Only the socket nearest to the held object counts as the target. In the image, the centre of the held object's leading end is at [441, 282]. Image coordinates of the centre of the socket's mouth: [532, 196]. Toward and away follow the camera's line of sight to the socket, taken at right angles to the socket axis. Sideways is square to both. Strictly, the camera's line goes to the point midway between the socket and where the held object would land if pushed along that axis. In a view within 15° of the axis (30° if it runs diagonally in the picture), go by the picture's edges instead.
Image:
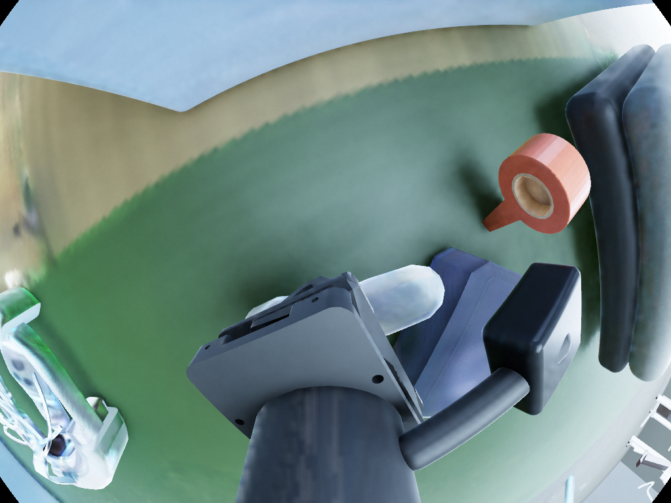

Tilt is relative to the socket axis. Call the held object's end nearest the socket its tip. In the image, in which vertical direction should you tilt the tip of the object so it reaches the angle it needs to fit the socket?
Up
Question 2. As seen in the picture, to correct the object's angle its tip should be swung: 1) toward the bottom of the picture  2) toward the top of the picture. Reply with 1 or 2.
2
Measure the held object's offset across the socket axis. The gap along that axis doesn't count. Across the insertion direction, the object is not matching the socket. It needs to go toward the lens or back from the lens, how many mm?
Back from the lens, 5 mm.
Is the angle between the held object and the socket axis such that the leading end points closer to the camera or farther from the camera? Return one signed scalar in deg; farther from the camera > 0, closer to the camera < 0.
-8
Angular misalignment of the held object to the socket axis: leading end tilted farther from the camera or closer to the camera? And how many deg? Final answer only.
8° closer
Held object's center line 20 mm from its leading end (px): [411, 294]
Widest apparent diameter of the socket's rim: 46 px
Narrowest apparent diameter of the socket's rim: 28 px
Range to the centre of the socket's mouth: 22.7 cm
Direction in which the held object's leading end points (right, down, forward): [0.91, -0.35, -0.20]
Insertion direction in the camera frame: [0.80, -0.60, 0.03]
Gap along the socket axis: 101 mm
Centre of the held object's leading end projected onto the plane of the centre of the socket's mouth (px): [535, 194]
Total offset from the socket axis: 5 mm
